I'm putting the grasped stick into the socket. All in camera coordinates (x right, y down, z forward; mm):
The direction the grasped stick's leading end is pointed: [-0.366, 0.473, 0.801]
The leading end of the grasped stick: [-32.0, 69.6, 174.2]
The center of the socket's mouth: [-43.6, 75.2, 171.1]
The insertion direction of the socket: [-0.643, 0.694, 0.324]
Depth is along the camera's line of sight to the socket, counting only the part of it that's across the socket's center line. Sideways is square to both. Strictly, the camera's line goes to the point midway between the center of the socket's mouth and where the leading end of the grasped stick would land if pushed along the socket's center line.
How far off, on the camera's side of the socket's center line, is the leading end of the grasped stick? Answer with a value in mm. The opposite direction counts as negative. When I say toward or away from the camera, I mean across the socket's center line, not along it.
-8
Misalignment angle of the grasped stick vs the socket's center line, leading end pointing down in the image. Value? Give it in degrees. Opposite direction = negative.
-2
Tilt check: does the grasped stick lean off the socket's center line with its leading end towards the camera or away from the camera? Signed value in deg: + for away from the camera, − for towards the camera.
35
